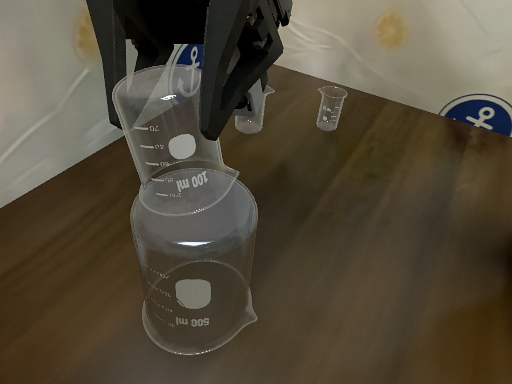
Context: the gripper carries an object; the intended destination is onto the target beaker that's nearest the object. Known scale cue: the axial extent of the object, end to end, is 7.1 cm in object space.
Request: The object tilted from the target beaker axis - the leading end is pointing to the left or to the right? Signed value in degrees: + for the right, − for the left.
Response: 9
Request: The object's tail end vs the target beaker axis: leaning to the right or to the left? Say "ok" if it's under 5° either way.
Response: Left
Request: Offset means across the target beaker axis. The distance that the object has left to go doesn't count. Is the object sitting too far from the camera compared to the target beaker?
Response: No
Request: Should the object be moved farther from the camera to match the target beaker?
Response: Yes
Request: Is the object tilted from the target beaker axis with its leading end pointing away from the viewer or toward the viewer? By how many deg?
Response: Toward, 4°
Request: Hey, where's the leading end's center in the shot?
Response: (190, 184)
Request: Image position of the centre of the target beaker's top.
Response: (195, 201)
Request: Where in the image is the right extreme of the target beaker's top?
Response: (251, 199)
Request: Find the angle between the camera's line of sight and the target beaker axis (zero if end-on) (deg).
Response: 47°
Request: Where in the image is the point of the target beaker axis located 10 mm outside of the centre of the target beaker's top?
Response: (195, 190)
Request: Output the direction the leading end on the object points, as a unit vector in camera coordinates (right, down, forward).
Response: [0.09, 0.78, 0.62]
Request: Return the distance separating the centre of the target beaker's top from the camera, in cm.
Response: 25.9 cm
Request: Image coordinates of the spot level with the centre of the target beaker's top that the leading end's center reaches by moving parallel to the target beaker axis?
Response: (190, 205)
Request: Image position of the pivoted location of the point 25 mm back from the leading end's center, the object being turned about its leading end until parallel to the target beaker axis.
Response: (188, 152)
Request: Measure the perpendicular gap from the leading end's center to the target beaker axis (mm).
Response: 4.5 mm
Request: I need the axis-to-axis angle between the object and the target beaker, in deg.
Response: 10°
